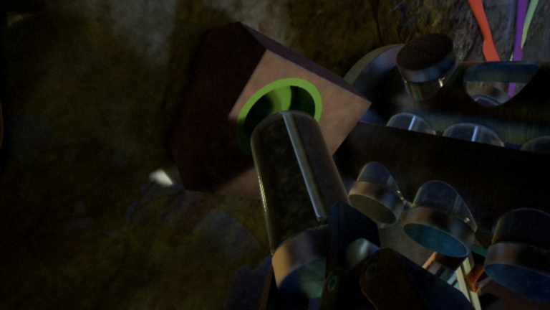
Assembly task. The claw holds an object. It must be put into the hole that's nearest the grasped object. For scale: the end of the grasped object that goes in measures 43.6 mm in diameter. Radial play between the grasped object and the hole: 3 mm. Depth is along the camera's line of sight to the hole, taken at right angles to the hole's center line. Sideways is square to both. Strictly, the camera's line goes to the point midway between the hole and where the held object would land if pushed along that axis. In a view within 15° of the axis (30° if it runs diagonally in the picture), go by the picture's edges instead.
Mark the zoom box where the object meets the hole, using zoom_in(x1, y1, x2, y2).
zoom_in(210, 10, 510, 310)
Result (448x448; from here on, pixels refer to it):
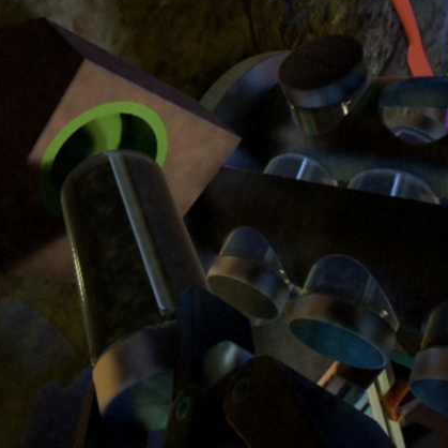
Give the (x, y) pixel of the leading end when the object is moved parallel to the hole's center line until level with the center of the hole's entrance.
[104, 177]
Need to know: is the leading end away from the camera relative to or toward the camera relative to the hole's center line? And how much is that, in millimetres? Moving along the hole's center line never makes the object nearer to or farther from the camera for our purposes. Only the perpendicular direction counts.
away, 5.0 mm
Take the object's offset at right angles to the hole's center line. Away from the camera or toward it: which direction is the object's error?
Away from the camera.
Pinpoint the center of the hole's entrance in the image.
[105, 166]
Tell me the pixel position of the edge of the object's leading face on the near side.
[88, 155]
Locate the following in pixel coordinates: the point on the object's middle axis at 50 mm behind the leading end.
[141, 285]
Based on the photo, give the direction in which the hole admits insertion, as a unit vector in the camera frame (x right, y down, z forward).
[-0.42, -0.62, 0.66]
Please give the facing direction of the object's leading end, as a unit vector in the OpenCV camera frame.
[-0.18, -0.72, 0.67]
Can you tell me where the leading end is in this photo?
[112, 187]
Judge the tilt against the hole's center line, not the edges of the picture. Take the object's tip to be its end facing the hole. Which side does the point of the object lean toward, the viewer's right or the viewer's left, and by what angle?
The viewer's right, 15°
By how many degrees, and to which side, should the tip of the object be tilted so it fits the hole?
15° to the left
